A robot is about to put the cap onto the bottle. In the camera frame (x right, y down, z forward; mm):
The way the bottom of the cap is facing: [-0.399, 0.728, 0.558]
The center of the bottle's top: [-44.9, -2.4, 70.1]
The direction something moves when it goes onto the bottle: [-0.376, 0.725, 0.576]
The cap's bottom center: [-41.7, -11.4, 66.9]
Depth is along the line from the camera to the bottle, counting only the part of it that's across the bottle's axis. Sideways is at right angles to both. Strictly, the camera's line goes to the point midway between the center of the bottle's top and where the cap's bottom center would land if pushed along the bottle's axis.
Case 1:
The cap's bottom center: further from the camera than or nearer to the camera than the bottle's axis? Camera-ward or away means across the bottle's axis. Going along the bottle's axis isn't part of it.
Further
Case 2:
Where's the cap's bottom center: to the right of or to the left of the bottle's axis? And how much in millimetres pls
0.9 mm right
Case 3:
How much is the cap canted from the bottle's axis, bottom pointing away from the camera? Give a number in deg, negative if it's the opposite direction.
0
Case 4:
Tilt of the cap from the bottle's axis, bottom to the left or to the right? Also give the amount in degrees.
2° left
